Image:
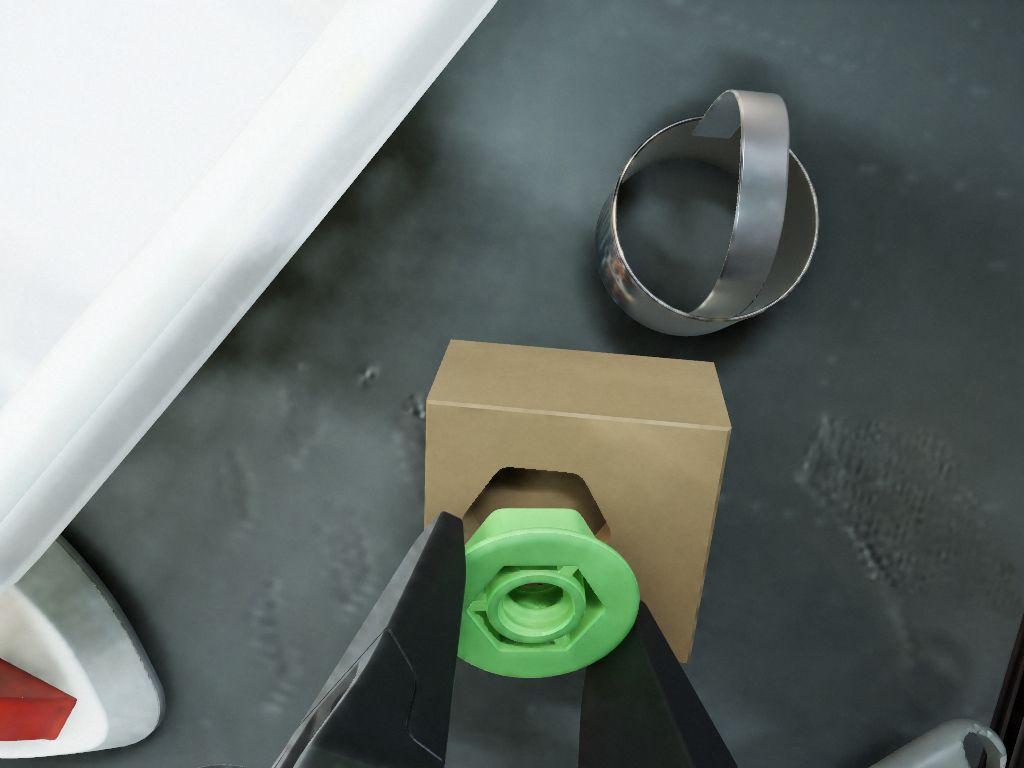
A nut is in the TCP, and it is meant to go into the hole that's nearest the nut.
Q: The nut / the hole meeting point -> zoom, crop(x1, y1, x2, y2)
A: crop(410, 430, 680, 700)
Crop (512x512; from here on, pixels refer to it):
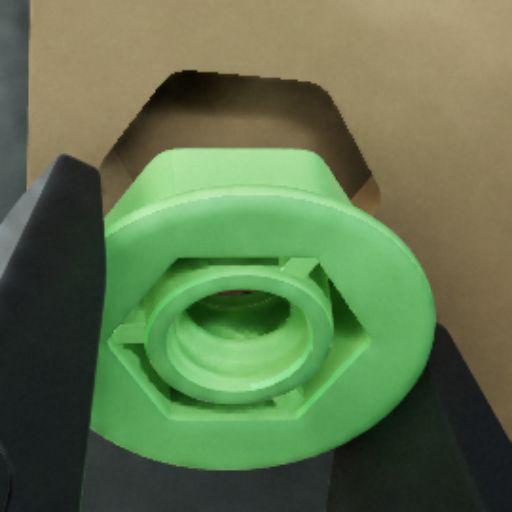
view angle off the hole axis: 34.0°
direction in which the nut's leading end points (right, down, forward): [-0.05, -0.55, 0.83]
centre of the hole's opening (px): (239, 186)
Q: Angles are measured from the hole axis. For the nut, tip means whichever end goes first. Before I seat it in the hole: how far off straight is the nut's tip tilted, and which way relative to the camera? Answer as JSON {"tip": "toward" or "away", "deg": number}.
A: {"tip": "toward", "deg": 7.9}
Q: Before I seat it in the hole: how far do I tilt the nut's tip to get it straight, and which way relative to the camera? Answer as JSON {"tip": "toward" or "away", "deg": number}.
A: {"tip": "away", "deg": 7.9}
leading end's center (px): (231, 244)
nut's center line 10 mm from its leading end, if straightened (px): (222, 312)
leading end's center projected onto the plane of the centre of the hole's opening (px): (239, 171)
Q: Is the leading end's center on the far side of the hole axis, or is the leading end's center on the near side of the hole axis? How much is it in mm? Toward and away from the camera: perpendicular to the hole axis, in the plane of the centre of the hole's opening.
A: 1.7 mm to the near side
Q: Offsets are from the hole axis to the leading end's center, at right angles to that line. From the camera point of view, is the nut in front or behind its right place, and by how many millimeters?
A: In front, 1.7 mm
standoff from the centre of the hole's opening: 12.2 mm
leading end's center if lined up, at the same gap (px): (230, 259)
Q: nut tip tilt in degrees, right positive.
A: -8.5
